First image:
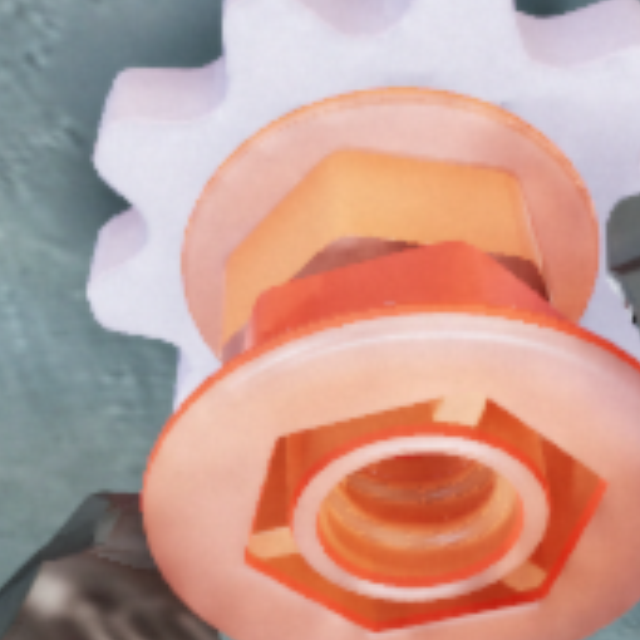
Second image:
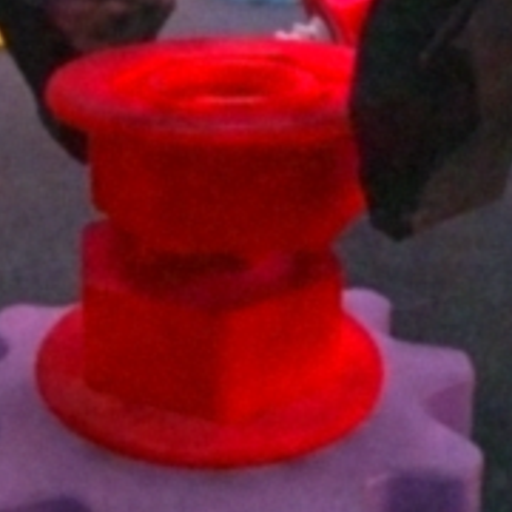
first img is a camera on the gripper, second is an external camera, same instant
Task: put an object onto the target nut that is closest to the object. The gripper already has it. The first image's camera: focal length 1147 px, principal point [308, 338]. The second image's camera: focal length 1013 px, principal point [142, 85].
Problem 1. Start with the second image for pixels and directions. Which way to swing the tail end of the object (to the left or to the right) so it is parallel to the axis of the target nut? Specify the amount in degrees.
0°
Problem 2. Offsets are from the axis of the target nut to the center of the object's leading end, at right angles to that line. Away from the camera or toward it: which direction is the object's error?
Away from the camera.
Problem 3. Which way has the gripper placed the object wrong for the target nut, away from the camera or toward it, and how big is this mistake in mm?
Away from the camera, 0.7 mm.
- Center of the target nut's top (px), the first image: [399, 372]
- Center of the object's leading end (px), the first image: [406, 390]
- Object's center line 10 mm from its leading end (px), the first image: [417, 497]
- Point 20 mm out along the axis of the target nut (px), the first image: [423, 592]
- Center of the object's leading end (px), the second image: [230, 201]
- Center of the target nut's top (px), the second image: [207, 246]
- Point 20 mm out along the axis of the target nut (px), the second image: [205, 47]
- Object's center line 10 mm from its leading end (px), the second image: [230, 102]
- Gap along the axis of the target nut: 4.4 mm
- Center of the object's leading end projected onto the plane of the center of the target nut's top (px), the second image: [231, 243]
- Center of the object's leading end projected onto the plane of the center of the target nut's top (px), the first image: [401, 348]
